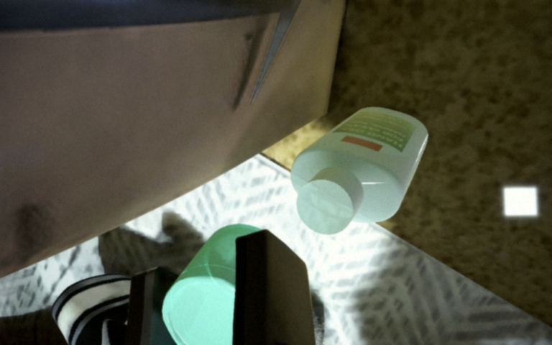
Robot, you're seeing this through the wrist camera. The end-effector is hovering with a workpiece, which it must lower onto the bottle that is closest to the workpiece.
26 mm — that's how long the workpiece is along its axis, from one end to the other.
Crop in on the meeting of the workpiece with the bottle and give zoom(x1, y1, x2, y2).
zoom(140, 85, 400, 345)
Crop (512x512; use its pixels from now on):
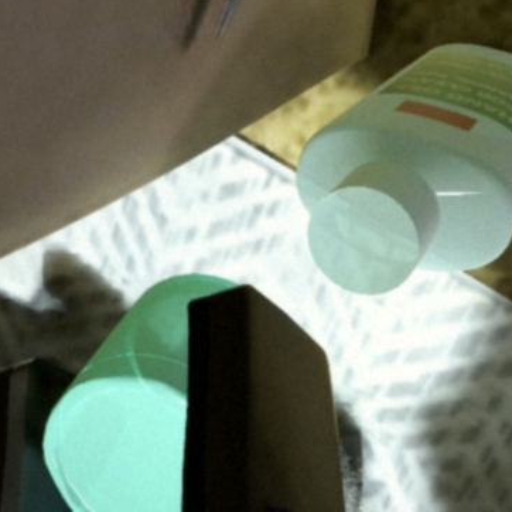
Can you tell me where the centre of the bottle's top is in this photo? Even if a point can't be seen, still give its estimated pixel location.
[361, 241]
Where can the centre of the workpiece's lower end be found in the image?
[206, 349]
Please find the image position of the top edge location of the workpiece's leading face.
[204, 271]
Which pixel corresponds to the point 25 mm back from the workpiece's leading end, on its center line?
[141, 465]
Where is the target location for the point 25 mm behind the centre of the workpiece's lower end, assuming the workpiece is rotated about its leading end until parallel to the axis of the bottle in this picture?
[104, 454]
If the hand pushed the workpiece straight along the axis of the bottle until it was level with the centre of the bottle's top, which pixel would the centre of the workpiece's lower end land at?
[287, 266]
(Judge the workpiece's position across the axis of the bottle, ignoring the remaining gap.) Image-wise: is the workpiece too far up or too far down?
Too far down
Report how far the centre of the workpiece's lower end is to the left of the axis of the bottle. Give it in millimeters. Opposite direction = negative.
12.0
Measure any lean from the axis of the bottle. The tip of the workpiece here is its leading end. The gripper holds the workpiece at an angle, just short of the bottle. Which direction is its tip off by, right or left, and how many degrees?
Left, 10 degrees
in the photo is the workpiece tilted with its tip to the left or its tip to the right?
left
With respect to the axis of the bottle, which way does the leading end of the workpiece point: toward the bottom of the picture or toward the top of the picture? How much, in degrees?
Up, 1°
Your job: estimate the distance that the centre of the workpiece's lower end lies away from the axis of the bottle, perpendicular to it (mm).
13.5 mm
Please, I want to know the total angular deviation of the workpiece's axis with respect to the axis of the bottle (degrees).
10°
